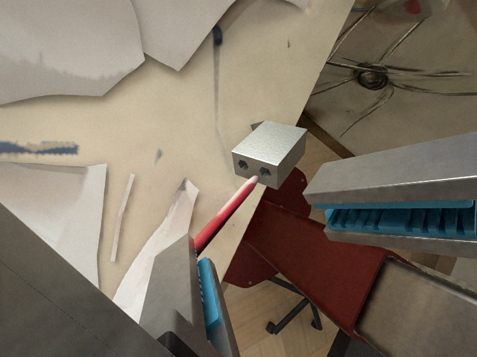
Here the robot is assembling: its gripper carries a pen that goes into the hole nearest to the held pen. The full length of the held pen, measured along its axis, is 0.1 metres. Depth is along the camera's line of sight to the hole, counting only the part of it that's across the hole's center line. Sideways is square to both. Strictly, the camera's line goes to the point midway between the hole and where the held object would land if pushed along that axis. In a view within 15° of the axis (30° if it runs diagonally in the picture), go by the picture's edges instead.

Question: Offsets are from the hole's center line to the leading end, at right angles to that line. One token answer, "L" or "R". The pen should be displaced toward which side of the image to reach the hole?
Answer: R
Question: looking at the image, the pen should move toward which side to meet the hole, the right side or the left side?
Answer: the right side
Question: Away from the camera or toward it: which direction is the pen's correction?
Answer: Toward the camera.
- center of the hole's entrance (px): [265, 172]
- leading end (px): [258, 176]
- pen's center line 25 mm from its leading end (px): [240, 196]
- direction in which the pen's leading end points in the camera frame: [0.56, -0.59, 0.58]
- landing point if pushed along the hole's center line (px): [259, 174]
